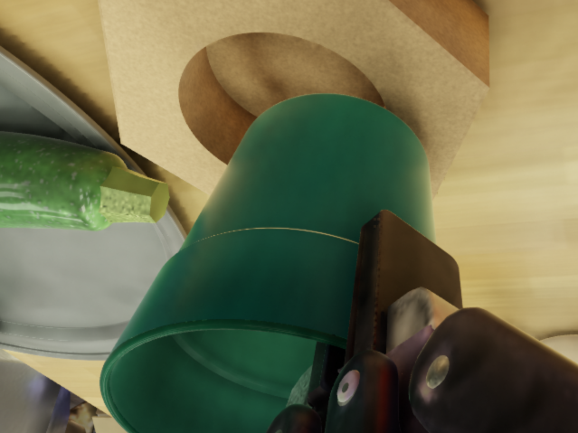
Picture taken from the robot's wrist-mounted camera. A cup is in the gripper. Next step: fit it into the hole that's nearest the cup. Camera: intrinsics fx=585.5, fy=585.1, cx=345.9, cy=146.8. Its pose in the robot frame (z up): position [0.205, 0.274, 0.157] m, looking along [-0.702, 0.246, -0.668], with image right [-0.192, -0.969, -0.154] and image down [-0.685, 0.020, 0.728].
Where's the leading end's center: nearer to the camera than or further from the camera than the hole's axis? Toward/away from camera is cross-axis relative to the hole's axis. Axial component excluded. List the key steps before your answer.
Leading end at (334, 165), hole at (282, 120)
Gap along the axis ≈ 5.2 mm
Pushed straight in, it lands at (337, 153)
Its miss has a component of 17.3 px further from the camera
Scale that way ≈ 2.14 px/mm
Offset = 17.3 / 2.14 = 8.1 mm
Answer: further

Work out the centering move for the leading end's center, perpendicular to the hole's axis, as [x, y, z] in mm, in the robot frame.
[15.2, 14.2, 0.0]

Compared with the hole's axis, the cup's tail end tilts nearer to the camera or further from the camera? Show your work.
Leading end at (334, 165)
50 mm back along its center line: (307, 299)
If it were straight, that would be at (302, 311)
The difference has a component of 11.6 px nearer to the camera
At about 1.84 px/mm, that's 11.6 / 1.84 = 6.3 mm
Its tail end leans asin(6.3 / 50) = 7° that way, so its leading end points further from the camera
Answer: nearer

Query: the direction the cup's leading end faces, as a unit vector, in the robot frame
[-0.11, 0.06, -0.99]

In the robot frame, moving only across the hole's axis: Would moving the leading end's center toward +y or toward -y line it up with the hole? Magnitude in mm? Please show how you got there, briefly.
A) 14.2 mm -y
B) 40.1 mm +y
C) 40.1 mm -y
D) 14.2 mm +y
Move to the right ≈ -19.2 mm, along [-0.41, -0.91, 0.00]
Move further from the camera ≈ -8.1 mm, along [-0.91, 0.41, 0.00]
y: -19.2 × -0.91 + -8.1 × 0.41 = 14.2 mm
Answer: D

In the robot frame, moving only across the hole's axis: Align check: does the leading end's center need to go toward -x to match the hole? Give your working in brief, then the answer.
Move to the right ≈ -19.2 mm, along [-0.41, -0.91, 0.00]
Move further from the camera ≈ -8.1 mm, along [-0.91, 0.41, 0.00]
x: -19.2 × -0.41 + -8.1 × -0.91 = 15.2 mm
Answer: no
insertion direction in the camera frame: [0.15, -0.73, 0.67]
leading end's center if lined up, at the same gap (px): (278, 132)
